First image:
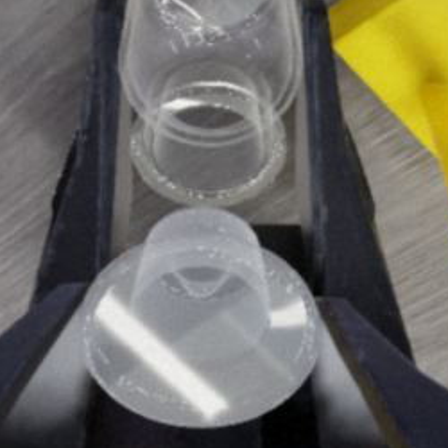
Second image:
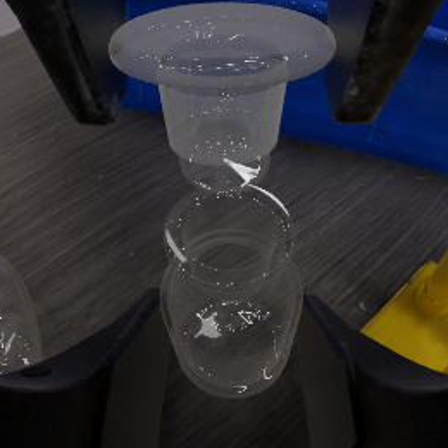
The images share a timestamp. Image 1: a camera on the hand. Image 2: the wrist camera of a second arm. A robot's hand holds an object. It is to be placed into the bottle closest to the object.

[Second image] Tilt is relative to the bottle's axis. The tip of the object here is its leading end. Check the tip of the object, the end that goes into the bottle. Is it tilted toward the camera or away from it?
Toward the camera

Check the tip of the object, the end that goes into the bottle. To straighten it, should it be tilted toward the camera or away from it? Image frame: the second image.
Away from it

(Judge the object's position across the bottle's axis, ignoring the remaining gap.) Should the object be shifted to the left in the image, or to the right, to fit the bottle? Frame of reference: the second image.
It should be shifted to the right.

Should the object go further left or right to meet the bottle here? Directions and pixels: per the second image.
right

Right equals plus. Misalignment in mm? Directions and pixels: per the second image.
-1 mm
